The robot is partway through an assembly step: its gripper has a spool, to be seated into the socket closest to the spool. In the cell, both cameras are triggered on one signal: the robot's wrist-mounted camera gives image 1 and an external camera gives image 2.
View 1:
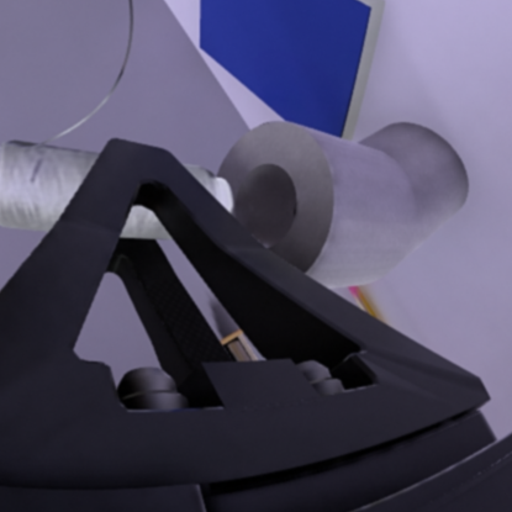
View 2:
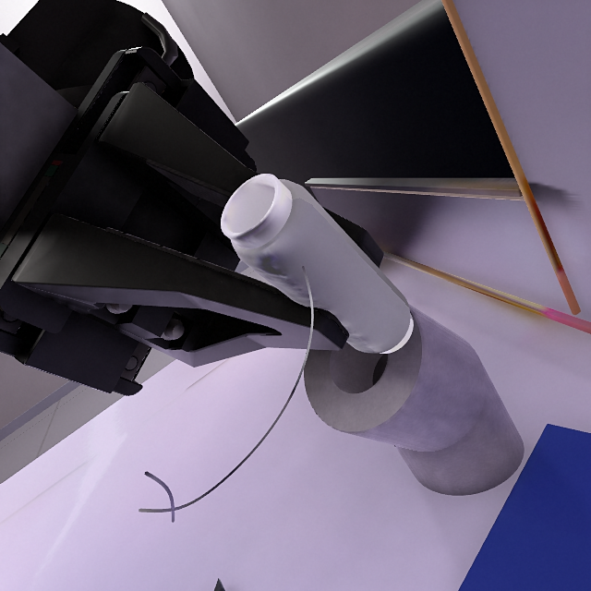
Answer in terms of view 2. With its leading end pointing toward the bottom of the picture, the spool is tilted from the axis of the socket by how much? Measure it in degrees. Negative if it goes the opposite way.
8
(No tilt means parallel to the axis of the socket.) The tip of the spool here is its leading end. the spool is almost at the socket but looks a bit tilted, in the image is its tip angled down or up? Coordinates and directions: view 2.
its tip is angled down.
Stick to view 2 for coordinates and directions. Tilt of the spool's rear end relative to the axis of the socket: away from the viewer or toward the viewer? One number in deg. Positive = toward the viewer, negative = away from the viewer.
3
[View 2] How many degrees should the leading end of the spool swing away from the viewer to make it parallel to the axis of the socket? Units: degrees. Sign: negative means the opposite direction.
-3
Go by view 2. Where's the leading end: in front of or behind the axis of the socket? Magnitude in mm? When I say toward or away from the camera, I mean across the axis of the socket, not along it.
7.6 mm in front
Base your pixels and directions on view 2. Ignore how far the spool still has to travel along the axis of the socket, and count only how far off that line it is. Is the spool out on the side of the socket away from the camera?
No
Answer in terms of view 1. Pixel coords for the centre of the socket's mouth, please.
(263, 205)
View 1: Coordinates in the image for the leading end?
(217, 205)
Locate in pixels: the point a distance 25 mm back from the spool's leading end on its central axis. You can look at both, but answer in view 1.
(123, 197)
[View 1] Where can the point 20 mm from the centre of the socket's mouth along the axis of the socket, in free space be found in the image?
(195, 196)
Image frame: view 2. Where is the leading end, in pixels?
(388, 328)
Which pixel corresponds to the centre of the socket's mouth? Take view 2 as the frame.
(357, 358)
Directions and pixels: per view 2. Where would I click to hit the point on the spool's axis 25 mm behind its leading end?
(340, 285)
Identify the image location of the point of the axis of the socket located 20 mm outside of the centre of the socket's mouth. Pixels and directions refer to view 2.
(311, 338)
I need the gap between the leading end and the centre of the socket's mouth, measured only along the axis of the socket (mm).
3.0
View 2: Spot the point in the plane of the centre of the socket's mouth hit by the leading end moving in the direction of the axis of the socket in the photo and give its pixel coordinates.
(394, 332)
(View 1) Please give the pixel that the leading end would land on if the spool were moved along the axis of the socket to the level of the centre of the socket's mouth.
(226, 207)
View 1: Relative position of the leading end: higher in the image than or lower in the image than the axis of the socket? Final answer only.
lower
